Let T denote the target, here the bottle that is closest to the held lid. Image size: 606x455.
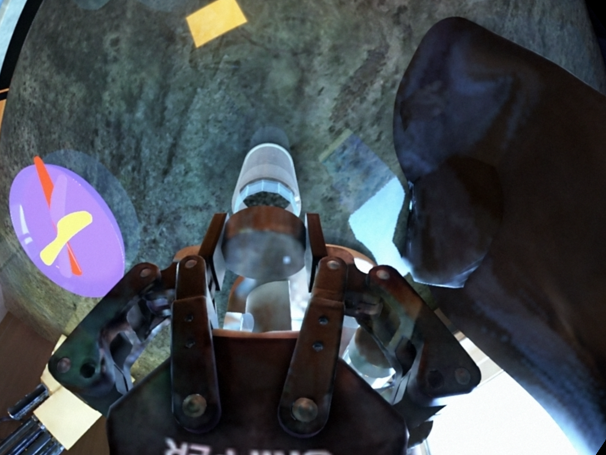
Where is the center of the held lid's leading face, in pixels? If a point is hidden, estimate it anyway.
(265, 234)
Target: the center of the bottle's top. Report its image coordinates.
(265, 218)
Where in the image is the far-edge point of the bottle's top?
(264, 244)
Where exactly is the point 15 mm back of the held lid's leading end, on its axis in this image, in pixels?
(263, 258)
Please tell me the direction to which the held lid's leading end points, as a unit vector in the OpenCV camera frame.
[0.00, -0.78, 0.63]
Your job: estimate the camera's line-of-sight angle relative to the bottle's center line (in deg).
30.4°
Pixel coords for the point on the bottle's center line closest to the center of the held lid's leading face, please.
(264, 233)
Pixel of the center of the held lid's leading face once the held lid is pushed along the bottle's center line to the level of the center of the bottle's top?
(265, 219)
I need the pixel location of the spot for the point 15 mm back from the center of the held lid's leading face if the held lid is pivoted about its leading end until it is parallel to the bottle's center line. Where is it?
(264, 252)
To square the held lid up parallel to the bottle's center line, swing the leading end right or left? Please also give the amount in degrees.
left, 0.3°
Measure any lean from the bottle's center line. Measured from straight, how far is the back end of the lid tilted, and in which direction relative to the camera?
17.2°, away from the camera
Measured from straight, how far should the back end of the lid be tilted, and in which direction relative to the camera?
17.2°, toward the camera
